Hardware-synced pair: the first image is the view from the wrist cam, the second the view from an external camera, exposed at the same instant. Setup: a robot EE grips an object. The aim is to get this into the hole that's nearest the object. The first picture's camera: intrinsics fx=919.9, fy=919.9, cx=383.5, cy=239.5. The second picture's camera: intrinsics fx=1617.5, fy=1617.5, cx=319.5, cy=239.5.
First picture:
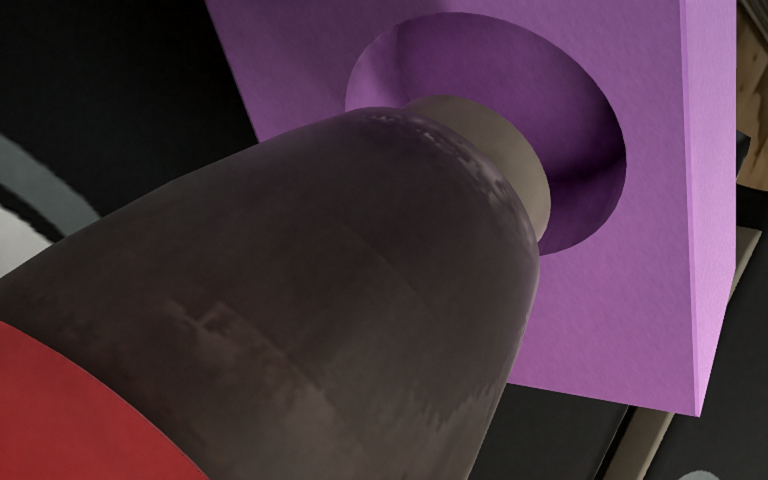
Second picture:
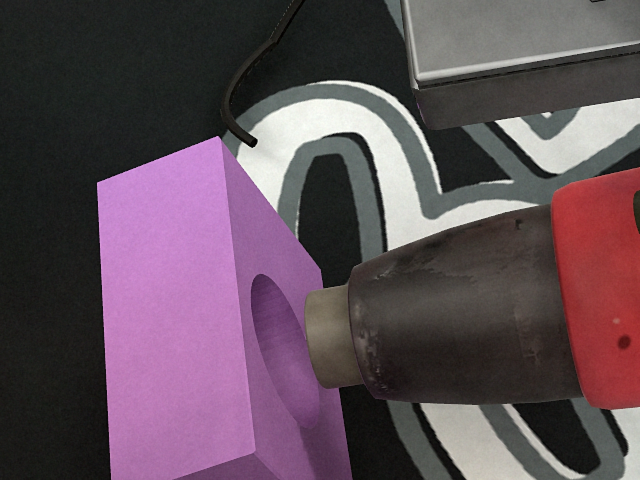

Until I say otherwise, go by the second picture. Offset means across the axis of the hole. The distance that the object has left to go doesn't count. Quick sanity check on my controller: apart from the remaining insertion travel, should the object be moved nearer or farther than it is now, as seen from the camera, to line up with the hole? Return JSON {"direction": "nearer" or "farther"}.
{"direction": "farther"}
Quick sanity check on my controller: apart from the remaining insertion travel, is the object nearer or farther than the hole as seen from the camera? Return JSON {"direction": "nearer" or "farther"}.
{"direction": "nearer"}
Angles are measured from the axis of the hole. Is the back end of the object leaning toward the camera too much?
No
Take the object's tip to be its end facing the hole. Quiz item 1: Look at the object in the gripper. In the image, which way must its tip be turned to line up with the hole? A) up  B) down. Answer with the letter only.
B
